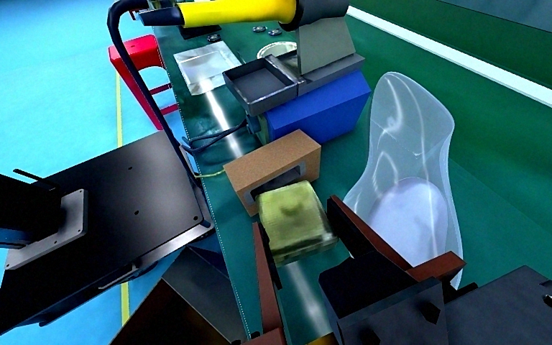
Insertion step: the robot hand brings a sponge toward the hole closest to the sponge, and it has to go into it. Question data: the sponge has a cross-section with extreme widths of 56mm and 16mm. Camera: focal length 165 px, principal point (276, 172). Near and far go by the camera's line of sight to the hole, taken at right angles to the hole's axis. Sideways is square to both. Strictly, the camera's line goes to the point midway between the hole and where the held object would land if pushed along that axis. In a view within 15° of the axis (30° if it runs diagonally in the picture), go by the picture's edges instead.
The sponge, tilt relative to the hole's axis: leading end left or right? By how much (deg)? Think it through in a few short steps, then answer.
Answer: Leading end at (282, 190)
50 mm back along its center line: (300, 237)
If it were straight, that would be at (312, 231)
The difference has a component of 13.0 px left
At about 1.2 px/mm, that's 13.0 / 1.2 = 10.8 mm
Its tail end leans asin(10.8 / 50) = 12° that way, so its leading end points right
=> 12 deg right

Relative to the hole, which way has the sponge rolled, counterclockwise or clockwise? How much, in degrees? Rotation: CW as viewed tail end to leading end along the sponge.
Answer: 3 deg clockwise

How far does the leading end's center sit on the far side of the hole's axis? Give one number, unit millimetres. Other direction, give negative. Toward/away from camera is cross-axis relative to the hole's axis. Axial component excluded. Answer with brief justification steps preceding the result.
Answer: Leading end at (282, 190), hole at (277, 183)
Gap along the axis ≈ 10.2 mm
Pushed straight in, it lands at (277, 184)
Its miss has a component of 1.2 px away from the camera
Scale that way ≈ 0.55 px/mm
Offset = 1.2 / 0.55 = 2.2 mm
=> +2.2
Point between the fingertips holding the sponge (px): (297, 220)
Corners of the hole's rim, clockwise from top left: (249, 191), (299, 164), (300, 175), (254, 201)
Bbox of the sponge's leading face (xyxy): [255, 178, 306, 202]
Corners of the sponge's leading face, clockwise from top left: (255, 194), (306, 178), (306, 188), (258, 202)
